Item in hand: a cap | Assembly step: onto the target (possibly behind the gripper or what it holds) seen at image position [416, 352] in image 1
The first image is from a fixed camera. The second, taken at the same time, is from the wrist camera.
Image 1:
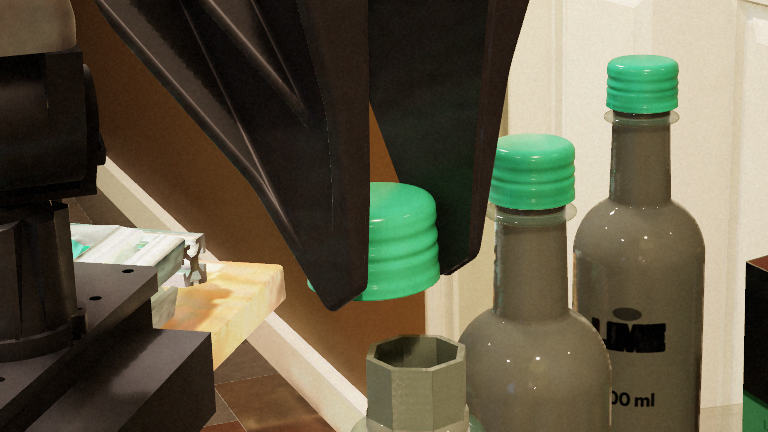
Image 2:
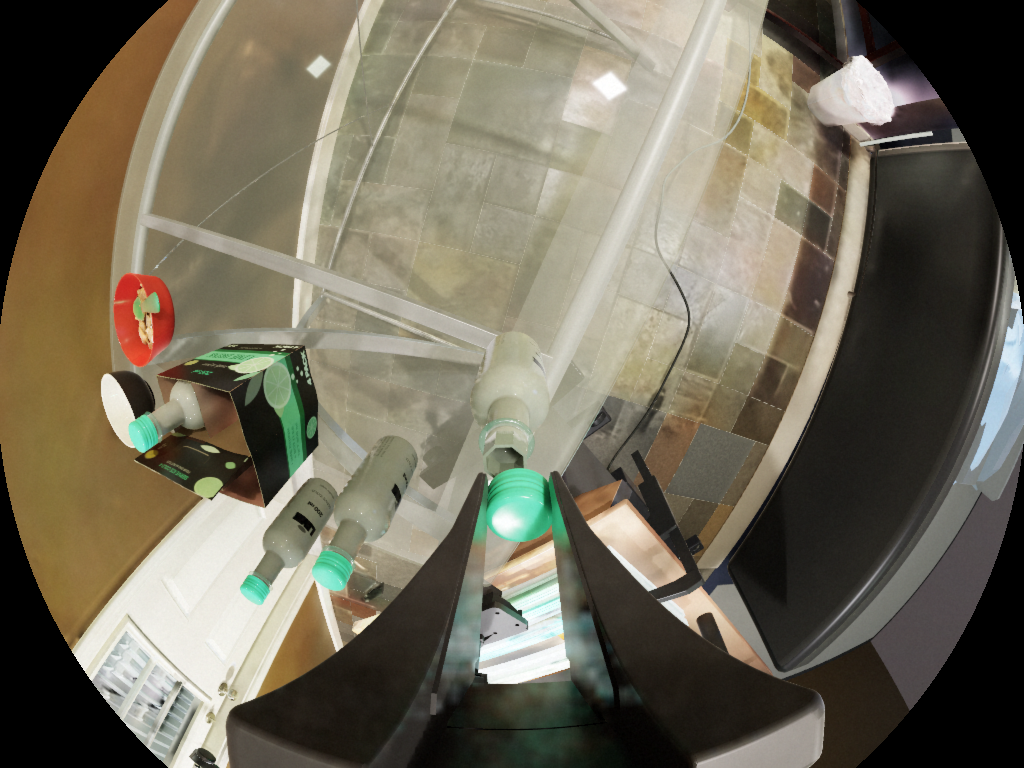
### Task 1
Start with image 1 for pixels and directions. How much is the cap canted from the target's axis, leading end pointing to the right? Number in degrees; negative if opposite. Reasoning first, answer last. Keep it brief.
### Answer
Leading end at x=373, y=279
10 mm back along its center line: x=371, y=230
If it were straight, that would be at x=372, y=230
The difference has a component of 1.5 px to the left
At about 5.23 px/mm, that's 1.5 / 5.23 = 0.3 mm
Its tail end leans asin(0.3 / 10) = 2° that way, so its leading end points to the right
Final answer: +2
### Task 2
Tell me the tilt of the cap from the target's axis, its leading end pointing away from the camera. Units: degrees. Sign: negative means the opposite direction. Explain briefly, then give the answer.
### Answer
If it were straight, the cap would be seen about 71° from end-on
It's seen about 71° from end-on
Its tail end leans 71 - 71 = 0°
Final answer: 0
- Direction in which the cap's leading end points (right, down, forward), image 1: [0.05, 0.96, 0.28]
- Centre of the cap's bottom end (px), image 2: x=519, y=493
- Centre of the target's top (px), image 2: x=505, y=463
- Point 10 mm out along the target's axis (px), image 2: x=503, y=476
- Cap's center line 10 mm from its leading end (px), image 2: x=519, y=509
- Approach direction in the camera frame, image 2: [0.03, -0.35, 0.94]
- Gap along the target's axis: 15.2 mm
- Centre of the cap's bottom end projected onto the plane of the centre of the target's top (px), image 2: x=519, y=472
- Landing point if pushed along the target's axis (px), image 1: x=376, y=352
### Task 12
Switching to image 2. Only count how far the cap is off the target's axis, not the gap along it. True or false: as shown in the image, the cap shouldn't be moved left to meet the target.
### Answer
False
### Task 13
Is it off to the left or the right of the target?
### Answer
right
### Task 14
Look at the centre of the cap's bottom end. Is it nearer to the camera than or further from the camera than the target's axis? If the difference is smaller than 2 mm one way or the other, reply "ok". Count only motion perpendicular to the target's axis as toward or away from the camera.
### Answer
Further
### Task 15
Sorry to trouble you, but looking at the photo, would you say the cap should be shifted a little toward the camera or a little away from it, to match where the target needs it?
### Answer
toward
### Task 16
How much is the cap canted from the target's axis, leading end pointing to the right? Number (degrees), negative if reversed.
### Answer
-1
